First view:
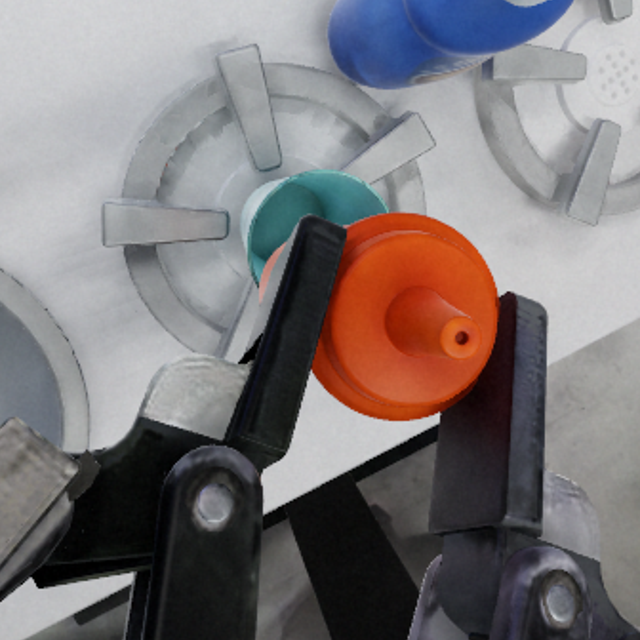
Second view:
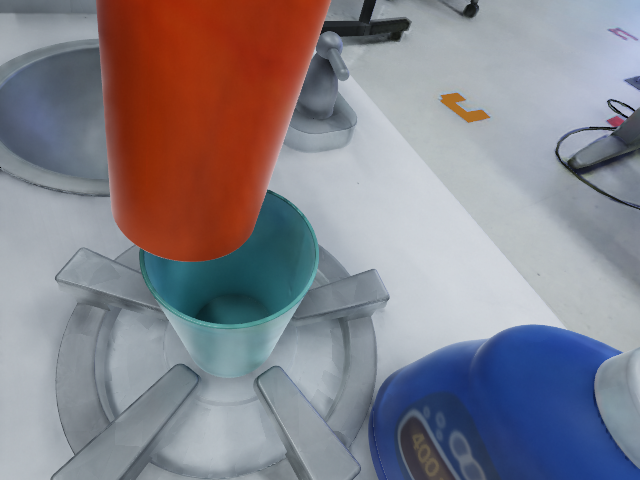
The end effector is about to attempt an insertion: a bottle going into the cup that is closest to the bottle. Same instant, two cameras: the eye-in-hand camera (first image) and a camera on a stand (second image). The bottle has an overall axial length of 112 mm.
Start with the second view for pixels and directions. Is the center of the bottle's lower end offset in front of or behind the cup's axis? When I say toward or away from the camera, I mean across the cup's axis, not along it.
Behind
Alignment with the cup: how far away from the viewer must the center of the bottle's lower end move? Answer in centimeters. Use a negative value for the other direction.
-0.62
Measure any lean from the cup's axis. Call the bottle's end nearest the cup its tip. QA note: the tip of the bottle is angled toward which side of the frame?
Left
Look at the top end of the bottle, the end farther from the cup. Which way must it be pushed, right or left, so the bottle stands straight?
Left
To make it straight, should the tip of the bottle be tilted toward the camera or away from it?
The tip should be tilted 2.4° away from the camera.
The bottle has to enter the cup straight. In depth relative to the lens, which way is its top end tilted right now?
Away from the lens
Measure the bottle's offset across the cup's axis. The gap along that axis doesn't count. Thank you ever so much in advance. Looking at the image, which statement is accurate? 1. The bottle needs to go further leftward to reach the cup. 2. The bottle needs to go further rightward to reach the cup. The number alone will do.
2
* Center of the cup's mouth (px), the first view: [324, 246]
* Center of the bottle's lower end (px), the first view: [316, 291]
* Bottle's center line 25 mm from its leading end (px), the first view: [332, 295]
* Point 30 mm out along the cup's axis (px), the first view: [351, 262]
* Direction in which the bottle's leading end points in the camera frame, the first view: [-0.17, 0.02, 0.99]
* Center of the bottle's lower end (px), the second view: [188, 209]
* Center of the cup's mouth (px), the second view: [234, 245]
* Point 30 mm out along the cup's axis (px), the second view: [236, 166]
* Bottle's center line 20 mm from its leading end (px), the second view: [197, 148]
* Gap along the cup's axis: 0.90 cm
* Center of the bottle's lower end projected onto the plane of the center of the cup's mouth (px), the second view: [191, 229]
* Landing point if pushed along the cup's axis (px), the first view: [310, 285]
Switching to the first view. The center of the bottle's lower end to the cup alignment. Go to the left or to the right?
Right
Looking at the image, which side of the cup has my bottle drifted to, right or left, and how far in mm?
Left, 4.6 mm
